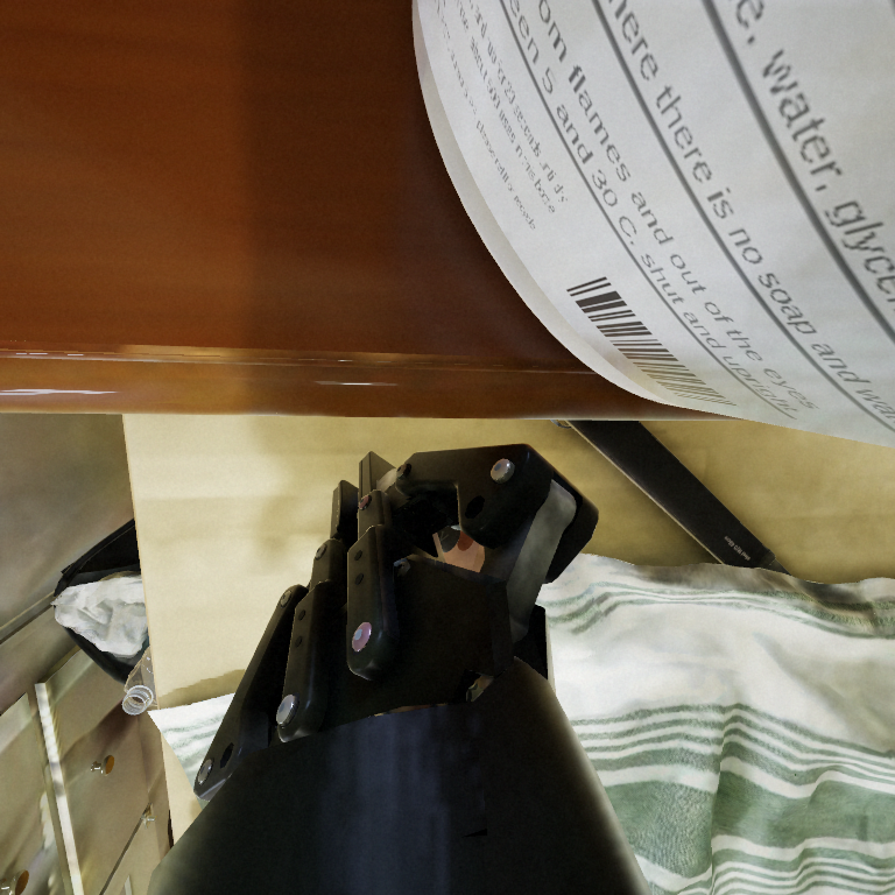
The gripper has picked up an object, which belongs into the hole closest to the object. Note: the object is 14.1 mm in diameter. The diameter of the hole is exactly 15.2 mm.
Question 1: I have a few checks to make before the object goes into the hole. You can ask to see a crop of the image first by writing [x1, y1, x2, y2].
[390, 460, 510, 580]
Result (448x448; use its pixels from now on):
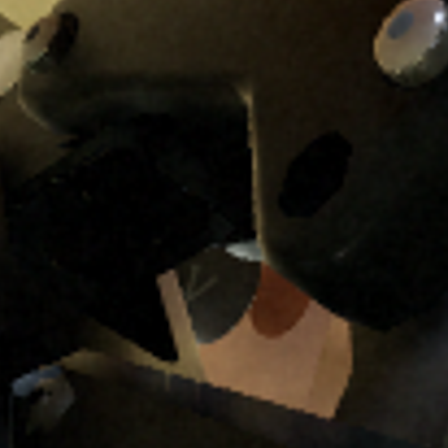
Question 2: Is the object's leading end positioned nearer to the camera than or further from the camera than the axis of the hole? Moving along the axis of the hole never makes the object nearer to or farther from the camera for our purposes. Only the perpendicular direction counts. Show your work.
Leading end at [232, 300], hole at [283, 279]
Gap along the axis ≈ 7.9 mm
Pushed straight in, it lands at [282, 317]
Its miss has a component of 11.3 px nearer to the camera
Scale that way ≈ 4.27 px/mm
Offset = 11.3 / 4.27 = 2.6 mm
=> Nearer
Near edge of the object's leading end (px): [260, 310]
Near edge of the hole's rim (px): [314, 290]
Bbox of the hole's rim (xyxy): [248, 222, 319, 338]
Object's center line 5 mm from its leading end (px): [203, 281]
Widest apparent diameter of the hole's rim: 120 px
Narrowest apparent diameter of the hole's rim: 64 px
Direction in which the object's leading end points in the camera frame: [0.73, 0.55, 0.41]
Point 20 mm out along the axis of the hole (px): [154, 233]
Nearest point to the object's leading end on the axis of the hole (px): [233, 262]
